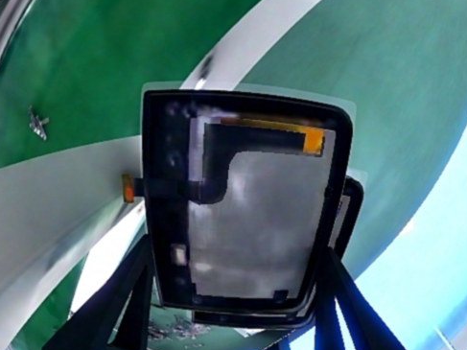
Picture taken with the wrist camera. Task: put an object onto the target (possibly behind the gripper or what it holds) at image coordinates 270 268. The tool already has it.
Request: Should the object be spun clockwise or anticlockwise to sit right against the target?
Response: clockwise
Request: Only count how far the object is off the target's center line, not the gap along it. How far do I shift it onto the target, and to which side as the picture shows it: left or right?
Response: 12.0 mm to the right
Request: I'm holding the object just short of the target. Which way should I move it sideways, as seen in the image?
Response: Right.
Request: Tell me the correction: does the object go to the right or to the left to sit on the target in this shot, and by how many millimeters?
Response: To the right, 12.0 millimeters
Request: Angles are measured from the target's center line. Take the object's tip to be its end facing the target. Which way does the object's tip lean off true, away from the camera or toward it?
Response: Toward
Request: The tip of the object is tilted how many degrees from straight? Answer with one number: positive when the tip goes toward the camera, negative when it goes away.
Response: +2°
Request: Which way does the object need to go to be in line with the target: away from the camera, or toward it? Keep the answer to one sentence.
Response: It needs to go away from the camera.
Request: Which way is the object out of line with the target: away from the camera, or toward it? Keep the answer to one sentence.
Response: It is out of line toward the camera.
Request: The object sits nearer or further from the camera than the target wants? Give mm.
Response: Nearer, 35.5 mm.
